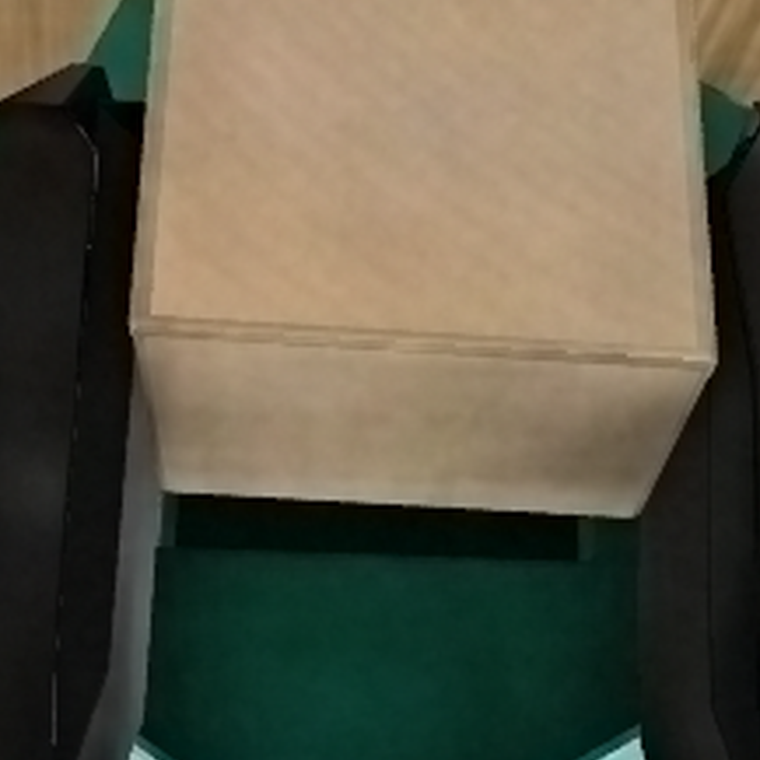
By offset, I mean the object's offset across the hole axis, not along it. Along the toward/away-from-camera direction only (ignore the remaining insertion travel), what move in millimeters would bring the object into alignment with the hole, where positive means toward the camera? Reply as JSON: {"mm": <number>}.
{"mm": -2.7}

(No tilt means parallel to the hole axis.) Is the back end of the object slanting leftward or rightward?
It slants rightward.

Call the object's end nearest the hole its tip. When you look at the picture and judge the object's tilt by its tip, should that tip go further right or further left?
The tip should go further right.

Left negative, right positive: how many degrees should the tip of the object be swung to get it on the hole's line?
4°

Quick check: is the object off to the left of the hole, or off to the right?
It's off to the right.

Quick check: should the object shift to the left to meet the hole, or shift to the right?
It should shift to the left.

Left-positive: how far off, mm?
-2.4 mm
